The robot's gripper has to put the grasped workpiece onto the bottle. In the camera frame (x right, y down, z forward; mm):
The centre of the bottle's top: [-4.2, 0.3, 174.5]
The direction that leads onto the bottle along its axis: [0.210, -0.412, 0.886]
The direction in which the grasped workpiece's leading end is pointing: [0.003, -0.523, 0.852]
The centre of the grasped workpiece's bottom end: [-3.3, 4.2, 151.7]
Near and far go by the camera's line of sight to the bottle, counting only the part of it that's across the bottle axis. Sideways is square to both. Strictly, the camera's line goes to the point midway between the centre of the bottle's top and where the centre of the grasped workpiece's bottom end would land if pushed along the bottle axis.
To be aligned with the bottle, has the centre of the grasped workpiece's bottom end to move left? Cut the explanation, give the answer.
Yes
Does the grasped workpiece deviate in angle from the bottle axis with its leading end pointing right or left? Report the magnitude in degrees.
Left, 14°
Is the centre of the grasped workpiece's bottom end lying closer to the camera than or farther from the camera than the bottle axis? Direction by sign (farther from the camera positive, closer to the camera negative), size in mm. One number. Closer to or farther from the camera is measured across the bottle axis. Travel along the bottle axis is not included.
-7.9
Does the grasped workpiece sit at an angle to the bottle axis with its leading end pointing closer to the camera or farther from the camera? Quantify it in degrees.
Closer, 1°
